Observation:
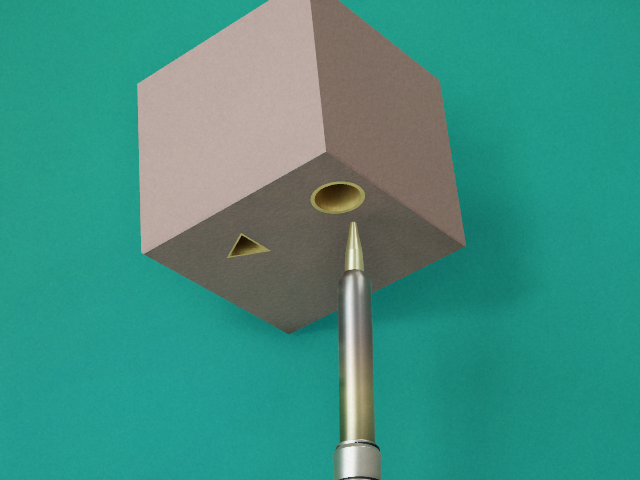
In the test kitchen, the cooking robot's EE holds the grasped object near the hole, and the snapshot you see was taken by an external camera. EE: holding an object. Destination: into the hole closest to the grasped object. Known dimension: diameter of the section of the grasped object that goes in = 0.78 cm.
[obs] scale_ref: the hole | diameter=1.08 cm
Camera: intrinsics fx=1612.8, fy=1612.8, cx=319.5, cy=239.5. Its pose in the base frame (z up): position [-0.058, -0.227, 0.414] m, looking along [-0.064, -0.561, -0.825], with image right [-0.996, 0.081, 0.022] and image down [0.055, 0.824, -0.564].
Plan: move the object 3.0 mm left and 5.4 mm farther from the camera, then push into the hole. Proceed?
Not yet. That move goes the wrong way. Swing the object's tail end 5 deg right and 6 deg closer to the camera, pivoting on its leading end. Move the object 3.0 mm left and 5.4 mm closer to the camera. Then slide it straight in.
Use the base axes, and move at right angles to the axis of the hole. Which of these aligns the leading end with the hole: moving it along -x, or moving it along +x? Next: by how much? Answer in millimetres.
+x, 3.5 mm
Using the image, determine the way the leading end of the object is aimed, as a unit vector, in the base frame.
[-0.07, -0.99, 0.11]
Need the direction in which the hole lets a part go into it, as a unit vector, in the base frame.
[0.00, -1.00, 0.00]
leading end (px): [353, 221]
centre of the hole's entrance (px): [337, 197]
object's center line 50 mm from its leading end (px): [356, 421]
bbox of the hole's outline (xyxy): [314, 183, 361, 211]
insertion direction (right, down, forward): [-0.08, -0.82, 0.56]
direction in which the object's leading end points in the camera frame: [-0.01, -0.88, 0.47]
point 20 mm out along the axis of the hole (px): [345, 269]
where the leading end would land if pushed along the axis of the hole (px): [352, 209]
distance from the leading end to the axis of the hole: 6.1 mm
